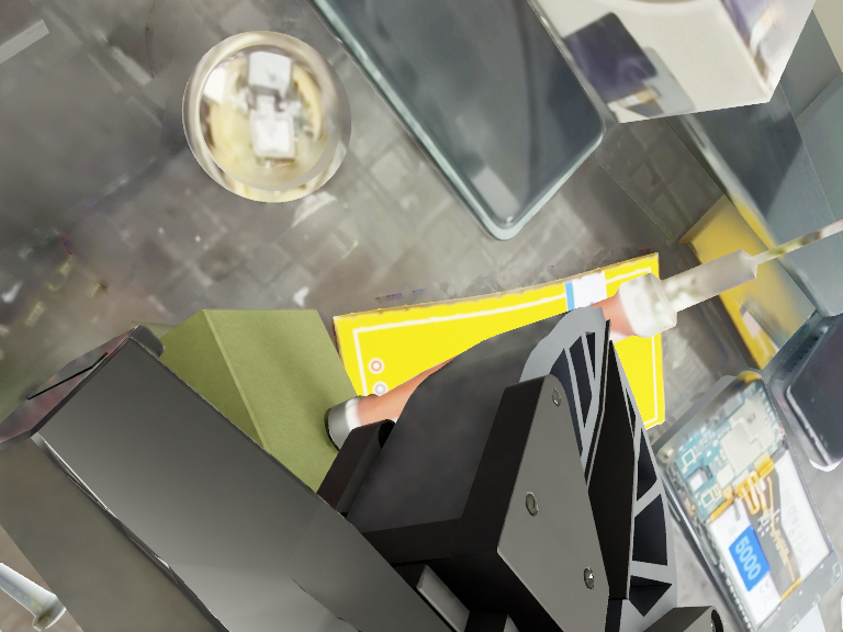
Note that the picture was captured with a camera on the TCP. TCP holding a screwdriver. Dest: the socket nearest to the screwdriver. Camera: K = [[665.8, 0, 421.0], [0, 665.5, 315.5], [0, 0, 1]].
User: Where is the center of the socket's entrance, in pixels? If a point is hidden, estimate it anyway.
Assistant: (342, 432)

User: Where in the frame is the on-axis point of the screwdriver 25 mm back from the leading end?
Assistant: (409, 403)

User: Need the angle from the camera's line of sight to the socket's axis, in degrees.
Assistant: 60

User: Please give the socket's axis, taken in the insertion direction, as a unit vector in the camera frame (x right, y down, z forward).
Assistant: [-0.81, 0.48, 0.33]

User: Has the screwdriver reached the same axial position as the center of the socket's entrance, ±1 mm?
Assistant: Yes

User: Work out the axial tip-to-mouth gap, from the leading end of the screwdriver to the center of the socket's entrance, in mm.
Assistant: 1

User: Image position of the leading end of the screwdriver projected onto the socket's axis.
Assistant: (344, 431)

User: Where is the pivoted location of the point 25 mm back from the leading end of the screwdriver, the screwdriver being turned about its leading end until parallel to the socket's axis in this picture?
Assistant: (408, 394)

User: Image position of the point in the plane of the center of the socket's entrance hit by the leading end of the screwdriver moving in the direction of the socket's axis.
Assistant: (336, 433)

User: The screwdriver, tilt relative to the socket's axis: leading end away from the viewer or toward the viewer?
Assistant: Away

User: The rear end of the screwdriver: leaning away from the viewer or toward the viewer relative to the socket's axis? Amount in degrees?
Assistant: 5° toward

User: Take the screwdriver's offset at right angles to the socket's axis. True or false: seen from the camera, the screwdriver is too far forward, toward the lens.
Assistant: True

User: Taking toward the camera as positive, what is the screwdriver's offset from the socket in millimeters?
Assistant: 3 mm
